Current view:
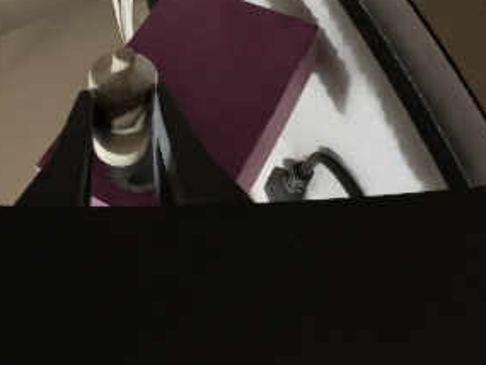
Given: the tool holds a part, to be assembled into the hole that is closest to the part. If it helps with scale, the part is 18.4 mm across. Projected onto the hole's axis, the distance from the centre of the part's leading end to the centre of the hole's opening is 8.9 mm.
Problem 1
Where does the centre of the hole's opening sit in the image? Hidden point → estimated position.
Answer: (141, 158)

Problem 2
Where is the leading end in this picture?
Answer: (119, 147)

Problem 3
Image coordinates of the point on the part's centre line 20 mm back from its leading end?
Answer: (122, 103)

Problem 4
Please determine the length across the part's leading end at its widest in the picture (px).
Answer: 51

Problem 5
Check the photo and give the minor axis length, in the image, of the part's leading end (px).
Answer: 40

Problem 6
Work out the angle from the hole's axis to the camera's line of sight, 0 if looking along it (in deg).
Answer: 30

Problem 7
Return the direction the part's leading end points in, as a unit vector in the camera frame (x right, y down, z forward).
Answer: [-0.06, 0.70, 0.71]

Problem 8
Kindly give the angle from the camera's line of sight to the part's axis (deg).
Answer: 38

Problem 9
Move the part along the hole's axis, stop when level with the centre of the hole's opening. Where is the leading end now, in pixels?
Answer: (125, 160)

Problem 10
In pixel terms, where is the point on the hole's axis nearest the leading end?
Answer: (136, 144)

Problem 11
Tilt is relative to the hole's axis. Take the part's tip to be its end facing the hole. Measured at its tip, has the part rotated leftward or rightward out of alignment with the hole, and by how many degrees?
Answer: Leftward, 15°

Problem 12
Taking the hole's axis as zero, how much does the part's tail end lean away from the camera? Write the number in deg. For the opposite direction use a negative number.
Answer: +4
